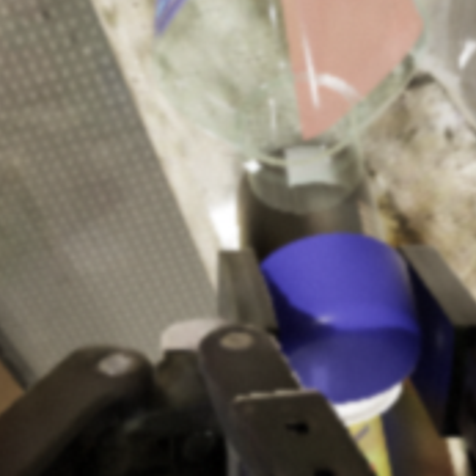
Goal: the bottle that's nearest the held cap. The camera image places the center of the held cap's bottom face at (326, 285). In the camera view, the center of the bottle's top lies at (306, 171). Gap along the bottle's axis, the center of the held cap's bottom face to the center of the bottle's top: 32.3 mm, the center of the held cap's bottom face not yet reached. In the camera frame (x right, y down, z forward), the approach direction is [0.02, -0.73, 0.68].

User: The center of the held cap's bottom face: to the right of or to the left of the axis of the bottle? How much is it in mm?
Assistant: Right, 0.6 mm

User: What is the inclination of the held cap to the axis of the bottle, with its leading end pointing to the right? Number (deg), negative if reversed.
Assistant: -1

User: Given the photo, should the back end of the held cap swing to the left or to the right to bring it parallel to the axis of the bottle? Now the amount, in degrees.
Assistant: Left, 1°

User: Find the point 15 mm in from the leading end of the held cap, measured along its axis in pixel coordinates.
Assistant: (338, 347)

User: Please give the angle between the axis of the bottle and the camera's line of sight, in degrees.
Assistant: 41°

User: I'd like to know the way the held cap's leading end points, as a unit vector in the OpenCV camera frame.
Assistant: [-0.02, -0.76, 0.64]

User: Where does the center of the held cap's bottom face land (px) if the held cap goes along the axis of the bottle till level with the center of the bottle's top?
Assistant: (310, 178)

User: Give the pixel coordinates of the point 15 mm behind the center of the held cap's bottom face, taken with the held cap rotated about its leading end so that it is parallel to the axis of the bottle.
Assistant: (335, 345)

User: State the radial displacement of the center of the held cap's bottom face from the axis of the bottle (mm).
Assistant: 2.2 mm
